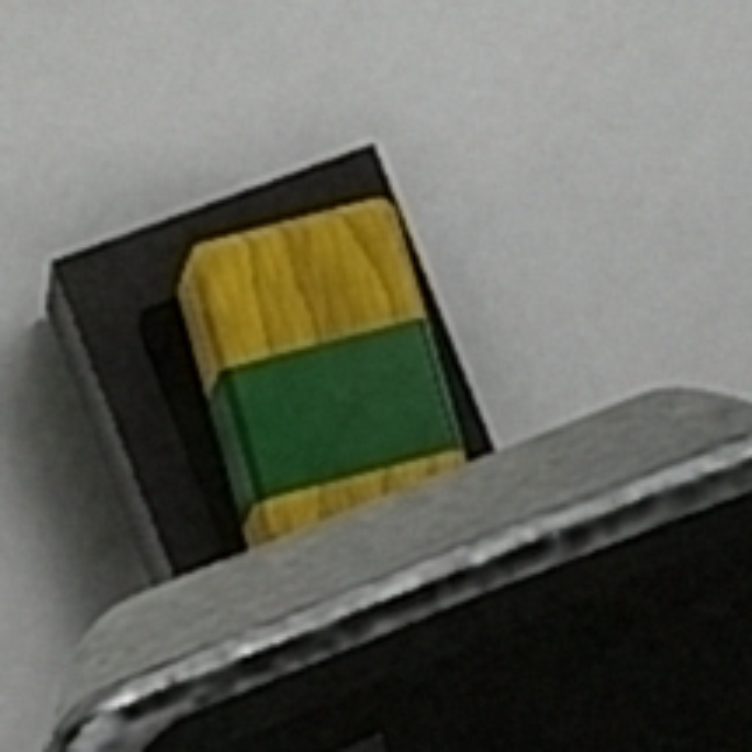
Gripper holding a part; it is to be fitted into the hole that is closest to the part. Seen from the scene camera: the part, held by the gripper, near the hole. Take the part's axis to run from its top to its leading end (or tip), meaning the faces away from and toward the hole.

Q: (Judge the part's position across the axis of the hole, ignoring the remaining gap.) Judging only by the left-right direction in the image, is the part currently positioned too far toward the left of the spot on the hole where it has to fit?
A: No
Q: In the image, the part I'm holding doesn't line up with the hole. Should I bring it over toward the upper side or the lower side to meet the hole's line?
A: lower
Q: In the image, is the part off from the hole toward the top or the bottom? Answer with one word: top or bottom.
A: top
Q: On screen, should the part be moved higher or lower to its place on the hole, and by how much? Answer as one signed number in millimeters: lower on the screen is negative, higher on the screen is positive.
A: -1.8 mm
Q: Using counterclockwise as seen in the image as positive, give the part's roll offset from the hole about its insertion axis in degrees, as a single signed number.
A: -6
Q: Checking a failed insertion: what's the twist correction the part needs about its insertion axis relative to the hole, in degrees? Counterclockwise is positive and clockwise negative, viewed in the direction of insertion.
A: 6°
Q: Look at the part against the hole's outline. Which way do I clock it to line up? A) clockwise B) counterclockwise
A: B
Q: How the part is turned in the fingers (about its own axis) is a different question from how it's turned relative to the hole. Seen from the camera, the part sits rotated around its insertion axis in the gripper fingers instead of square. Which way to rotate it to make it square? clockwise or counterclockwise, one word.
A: counterclockwise
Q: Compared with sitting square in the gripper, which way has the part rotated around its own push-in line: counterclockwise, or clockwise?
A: It has rotated clockwise, by 6 degrees.
